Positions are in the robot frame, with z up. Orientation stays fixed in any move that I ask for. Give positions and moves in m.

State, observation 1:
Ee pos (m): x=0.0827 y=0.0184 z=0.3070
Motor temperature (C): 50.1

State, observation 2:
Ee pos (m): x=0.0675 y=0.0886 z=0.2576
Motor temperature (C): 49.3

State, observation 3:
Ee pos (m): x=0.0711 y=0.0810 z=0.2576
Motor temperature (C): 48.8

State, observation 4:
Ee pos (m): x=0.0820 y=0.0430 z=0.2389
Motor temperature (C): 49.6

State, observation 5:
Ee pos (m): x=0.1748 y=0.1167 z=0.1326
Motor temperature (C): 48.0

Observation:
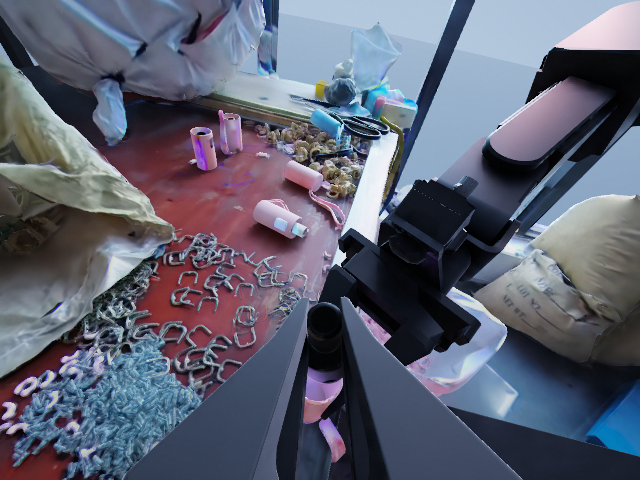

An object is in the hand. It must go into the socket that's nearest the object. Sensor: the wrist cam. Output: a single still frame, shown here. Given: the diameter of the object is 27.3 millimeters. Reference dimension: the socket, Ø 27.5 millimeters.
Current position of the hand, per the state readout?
x=0.1748 y=0.1167 z=0.1326

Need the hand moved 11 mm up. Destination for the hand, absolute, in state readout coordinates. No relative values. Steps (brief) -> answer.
Now at x=0.1748 y=0.1167 z=0.1326
Move by x=0.0000 y=0.0000 z=0.0110
x: 0.1748 + 0.0000 = 0.1748
y: 0.1167 + 0.0000 = 0.1167
z: 0.1326 + 0.0110 = 0.1436
Answer: x=0.1748 y=0.1167 z=0.1436
